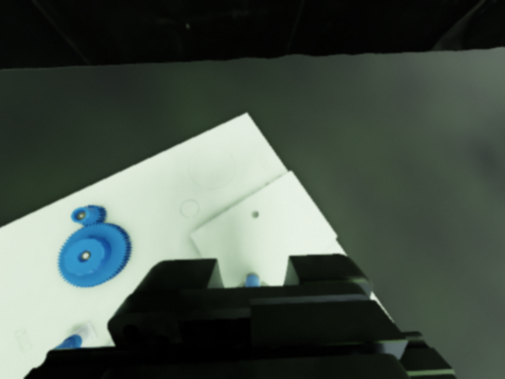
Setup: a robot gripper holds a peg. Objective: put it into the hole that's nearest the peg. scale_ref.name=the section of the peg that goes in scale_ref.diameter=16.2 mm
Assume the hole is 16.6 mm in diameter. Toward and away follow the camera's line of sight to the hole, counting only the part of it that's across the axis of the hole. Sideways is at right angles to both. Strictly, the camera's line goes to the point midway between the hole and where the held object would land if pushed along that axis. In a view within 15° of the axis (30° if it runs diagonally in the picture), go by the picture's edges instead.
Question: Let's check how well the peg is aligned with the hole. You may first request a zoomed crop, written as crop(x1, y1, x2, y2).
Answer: crop(210, 230, 310, 330)
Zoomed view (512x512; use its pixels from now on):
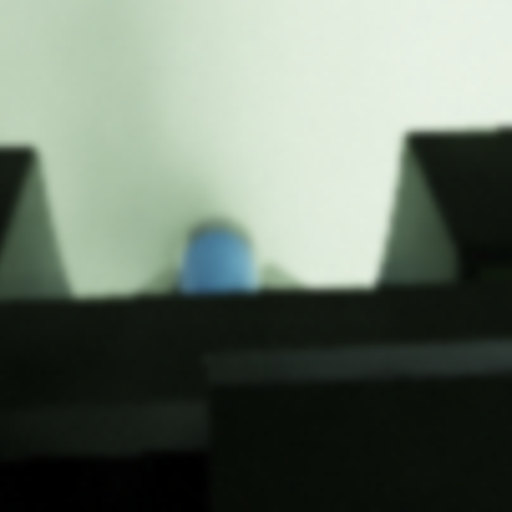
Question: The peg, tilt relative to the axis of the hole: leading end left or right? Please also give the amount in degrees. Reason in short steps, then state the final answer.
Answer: Leading end at (218, 269)
10 mm back along its center line: (218, 288)
If it were straight, that would be at (225, 288)
The difference has a component of 6.8 px left
At about 5.22 px/mm, that's 6.8 / 5.22 = 1.3 mm
Its back end leans asin(1.3 / 10) = 7° that way, so its leading end points right
Answer: Right, 7°
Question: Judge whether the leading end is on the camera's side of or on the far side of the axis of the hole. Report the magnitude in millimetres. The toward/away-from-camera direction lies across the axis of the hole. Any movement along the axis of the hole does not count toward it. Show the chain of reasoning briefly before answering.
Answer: Leading end at (218, 269), hole at (217, 259)
Gap along the axis ≈ 5.0 mm
Pushed straight in, it lands at (214, 261)
Its miss has a component of 0.3 px away from the camera
Scale that way ≈ 4.93 px/mm
Offset = 0.3 / 4.93 = 0.1 mm
Answer: Far side, 0.1 mm
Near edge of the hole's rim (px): (201, 221)
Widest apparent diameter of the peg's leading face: 84 px
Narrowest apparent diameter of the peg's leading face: 76 px
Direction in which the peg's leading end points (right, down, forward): [-0.01, 0.22, 0.98]
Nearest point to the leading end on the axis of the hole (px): (220, 267)
